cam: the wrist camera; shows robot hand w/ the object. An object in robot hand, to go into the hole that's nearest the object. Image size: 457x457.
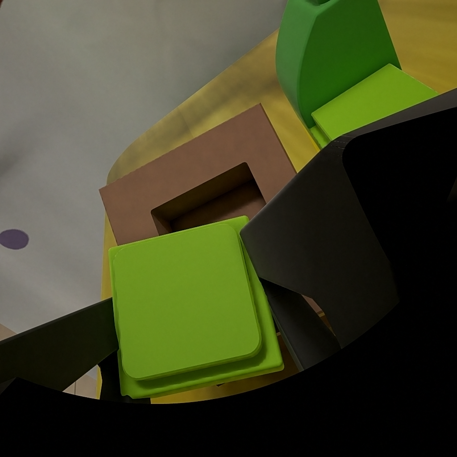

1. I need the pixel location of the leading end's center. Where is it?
[206, 316]
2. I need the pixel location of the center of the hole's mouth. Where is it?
[217, 234]
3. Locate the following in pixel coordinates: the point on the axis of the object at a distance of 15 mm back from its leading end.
[192, 305]
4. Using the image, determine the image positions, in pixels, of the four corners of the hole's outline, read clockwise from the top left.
[149, 210], [246, 160], [294, 261], [187, 311]
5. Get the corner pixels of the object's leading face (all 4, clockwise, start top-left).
[137, 270], [254, 242], [285, 369], [152, 398]
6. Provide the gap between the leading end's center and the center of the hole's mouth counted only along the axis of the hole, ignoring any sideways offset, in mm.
10.6 mm
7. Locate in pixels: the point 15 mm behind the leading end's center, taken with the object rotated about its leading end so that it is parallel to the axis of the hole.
[183, 316]
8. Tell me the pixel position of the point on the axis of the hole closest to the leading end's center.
[205, 226]
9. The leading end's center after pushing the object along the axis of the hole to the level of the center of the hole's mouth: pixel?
[218, 317]
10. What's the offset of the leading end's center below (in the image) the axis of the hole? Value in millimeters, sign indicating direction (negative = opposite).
21.2
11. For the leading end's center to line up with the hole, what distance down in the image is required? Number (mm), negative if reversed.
-21.2
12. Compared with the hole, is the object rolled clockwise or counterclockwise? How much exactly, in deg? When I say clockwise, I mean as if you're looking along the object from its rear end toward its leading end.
Clockwise, 10°
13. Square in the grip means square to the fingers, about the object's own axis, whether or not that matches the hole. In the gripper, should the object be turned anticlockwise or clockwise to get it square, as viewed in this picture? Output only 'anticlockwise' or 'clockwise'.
anticlockwise
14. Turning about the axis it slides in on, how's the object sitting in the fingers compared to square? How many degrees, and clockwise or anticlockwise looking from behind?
10 degrees clockwise
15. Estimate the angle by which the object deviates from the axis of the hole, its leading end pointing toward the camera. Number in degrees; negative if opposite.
-3
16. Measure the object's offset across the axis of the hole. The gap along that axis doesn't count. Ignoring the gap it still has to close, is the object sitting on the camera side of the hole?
Yes
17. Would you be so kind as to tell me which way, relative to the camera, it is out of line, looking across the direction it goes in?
Toward the camera
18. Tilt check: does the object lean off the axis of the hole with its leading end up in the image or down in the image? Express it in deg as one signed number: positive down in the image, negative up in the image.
10
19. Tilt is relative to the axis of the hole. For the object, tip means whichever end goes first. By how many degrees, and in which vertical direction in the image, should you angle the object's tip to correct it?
10° up
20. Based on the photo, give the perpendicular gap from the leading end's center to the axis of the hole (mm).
22.9 mm
